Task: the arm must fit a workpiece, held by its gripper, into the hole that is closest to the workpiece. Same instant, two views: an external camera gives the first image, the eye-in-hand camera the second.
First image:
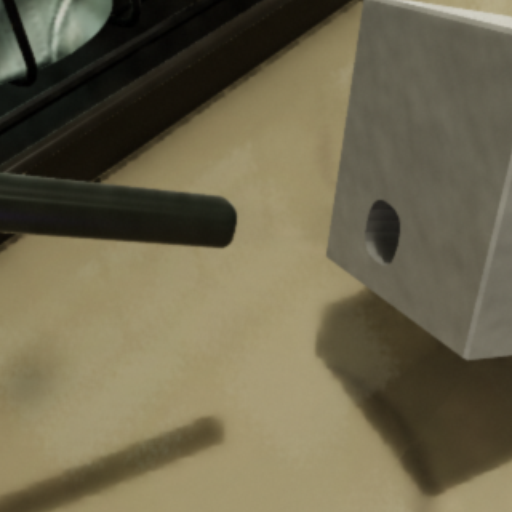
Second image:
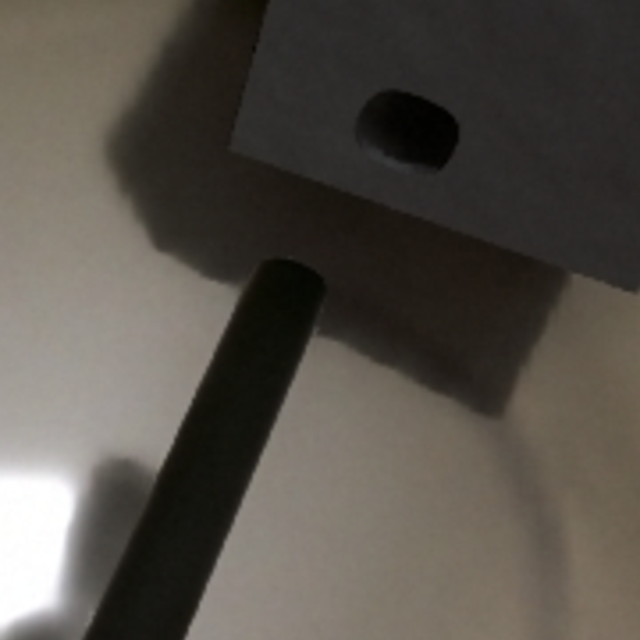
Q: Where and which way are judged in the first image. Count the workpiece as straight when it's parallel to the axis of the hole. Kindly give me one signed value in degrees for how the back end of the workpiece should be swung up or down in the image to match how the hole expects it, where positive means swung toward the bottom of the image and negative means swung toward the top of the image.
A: +5°

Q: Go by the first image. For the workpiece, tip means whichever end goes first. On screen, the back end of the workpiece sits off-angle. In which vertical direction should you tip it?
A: Down

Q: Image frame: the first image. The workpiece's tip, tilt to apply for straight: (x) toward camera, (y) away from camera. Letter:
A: x

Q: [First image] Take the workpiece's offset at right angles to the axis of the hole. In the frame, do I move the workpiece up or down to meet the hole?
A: down

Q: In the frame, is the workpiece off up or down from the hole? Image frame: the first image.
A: up

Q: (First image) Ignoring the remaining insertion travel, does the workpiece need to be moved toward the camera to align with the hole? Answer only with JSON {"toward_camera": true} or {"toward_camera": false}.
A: {"toward_camera": true}
